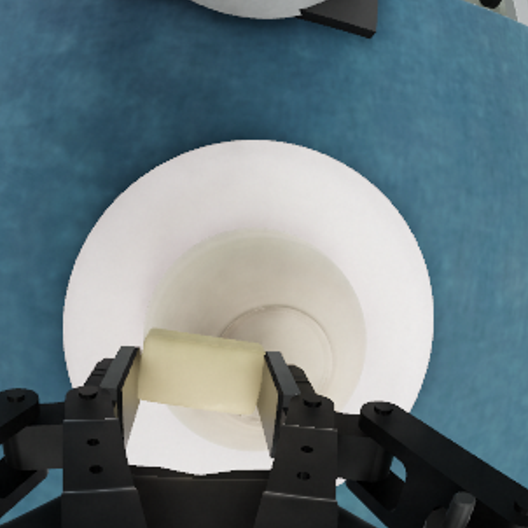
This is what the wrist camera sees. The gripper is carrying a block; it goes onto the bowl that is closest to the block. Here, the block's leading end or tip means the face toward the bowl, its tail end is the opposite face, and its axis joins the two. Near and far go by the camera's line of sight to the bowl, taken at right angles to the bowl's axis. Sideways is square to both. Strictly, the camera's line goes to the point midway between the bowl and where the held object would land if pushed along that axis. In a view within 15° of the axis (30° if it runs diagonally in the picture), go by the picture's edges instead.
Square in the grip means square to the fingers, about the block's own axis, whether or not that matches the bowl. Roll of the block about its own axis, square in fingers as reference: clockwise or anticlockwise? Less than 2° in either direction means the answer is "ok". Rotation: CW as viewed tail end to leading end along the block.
Clockwise
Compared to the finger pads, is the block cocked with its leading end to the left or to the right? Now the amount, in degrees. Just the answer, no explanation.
0°
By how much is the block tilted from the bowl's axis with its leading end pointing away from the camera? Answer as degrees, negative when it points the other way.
-4
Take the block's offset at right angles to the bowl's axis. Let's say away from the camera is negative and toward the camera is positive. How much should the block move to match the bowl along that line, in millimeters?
-13.7 mm
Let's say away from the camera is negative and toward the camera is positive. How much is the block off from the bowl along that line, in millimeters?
+13.7 mm
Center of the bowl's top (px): (273, 366)
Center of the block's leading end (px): (200, 364)
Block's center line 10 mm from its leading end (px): (200, 374)
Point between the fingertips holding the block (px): (199, 380)
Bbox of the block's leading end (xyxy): [140, 325, 262, 400]
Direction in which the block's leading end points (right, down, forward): [-0.01, -0.06, 1.00]
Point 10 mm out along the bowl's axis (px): (277, 373)
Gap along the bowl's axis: 0.0086 m
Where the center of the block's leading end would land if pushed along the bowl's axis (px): (200, 359)
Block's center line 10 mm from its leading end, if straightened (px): (201, 372)
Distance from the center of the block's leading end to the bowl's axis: 0.0292 m
